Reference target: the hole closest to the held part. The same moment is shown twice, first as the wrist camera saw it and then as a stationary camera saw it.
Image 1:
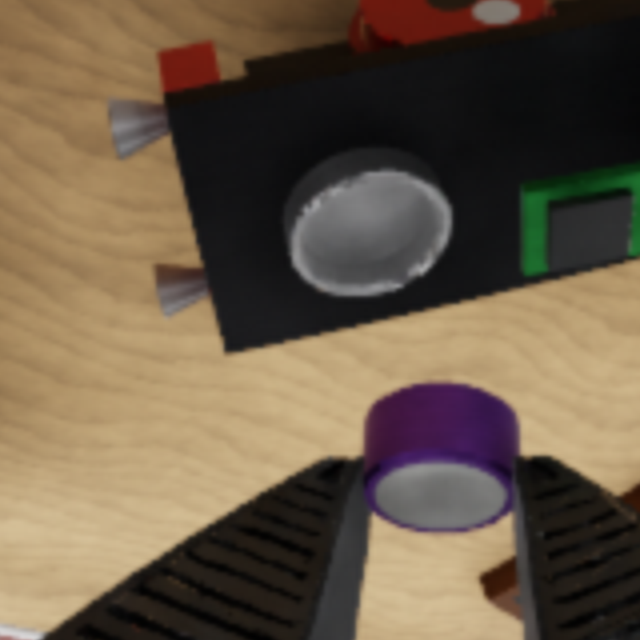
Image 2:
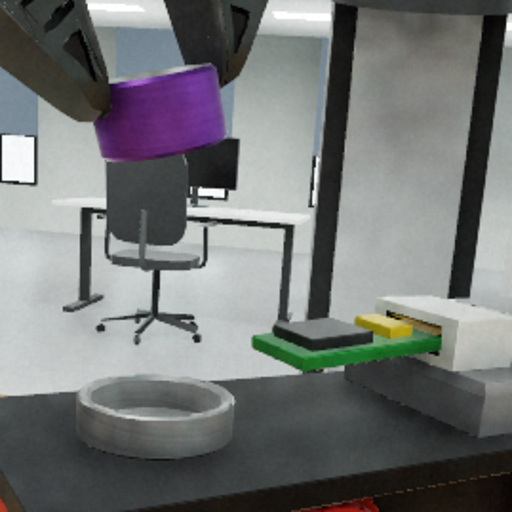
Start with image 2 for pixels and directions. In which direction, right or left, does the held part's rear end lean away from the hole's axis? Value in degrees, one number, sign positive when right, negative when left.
-14.1
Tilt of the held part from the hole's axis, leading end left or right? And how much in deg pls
right, 14.1°
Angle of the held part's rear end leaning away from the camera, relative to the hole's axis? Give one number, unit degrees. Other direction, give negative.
-9.0
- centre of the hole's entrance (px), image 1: (372, 237)
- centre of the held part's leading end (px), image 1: (442, 424)
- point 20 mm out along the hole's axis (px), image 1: (407, 341)
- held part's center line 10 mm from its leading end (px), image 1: (440, 497)
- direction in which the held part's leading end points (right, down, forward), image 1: [0.01, -0.63, 0.77]
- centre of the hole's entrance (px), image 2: (157, 394)
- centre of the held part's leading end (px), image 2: (165, 148)
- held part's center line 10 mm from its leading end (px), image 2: (150, 74)
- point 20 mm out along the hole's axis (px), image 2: (163, 259)
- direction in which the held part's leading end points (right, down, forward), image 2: [0.16, 0.91, 0.38]
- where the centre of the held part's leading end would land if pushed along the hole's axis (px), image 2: (154, 390)
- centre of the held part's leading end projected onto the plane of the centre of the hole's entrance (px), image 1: (373, 226)
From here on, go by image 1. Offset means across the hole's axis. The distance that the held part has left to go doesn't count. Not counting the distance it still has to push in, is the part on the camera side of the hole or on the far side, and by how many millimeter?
On the camera side, 1.9 mm.
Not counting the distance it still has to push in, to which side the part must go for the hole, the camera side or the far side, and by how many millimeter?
To the far side, 1.9 mm.
